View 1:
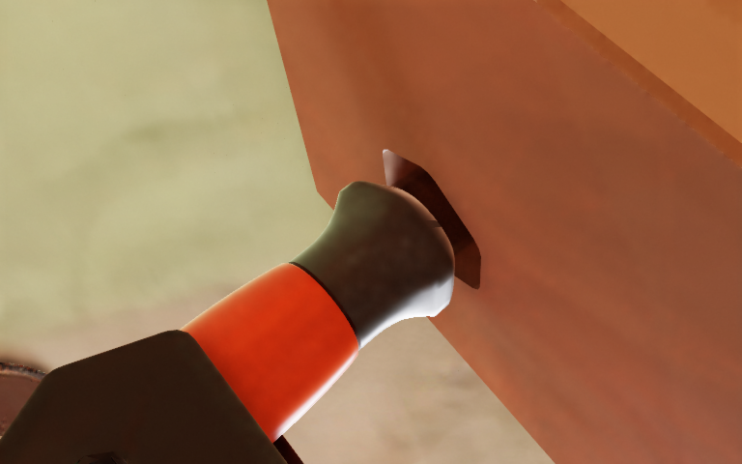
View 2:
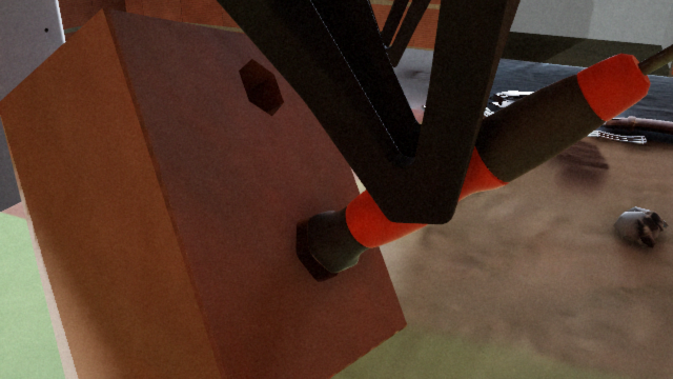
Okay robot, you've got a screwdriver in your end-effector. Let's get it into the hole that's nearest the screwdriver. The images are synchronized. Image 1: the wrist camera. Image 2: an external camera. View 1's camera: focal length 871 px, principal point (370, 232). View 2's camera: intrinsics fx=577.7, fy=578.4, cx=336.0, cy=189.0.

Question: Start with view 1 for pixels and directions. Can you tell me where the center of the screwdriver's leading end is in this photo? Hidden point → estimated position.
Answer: (418, 228)
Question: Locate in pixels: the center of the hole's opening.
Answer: (430, 219)
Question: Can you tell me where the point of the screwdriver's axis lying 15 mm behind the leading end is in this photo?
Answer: (318, 310)
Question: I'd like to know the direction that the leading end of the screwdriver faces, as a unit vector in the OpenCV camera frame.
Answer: [0.73, -0.58, 0.36]
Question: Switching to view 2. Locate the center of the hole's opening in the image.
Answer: (318, 248)
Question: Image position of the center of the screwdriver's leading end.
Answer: (323, 246)
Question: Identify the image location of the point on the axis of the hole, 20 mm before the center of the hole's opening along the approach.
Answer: (378, 225)
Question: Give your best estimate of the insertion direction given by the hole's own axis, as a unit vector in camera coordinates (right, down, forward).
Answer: [-0.77, 0.33, 0.54]
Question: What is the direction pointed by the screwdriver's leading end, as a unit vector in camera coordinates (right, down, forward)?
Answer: [-0.68, 0.43, 0.59]
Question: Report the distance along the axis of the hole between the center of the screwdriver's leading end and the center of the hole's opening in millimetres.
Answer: 2 mm
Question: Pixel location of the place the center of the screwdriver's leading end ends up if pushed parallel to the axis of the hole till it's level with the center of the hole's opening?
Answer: (318, 248)
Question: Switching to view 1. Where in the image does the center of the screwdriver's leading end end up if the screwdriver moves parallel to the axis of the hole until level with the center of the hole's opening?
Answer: (430, 220)
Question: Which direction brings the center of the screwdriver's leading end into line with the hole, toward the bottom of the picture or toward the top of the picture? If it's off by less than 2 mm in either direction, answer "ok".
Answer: ok
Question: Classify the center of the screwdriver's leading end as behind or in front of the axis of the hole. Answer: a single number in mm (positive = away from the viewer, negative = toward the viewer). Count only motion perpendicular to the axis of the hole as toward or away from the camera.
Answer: 0
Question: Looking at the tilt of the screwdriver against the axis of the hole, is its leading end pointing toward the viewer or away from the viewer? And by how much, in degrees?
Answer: 7.0 degrees away
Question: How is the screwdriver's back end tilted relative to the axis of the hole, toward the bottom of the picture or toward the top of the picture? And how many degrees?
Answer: 4.0 degrees down
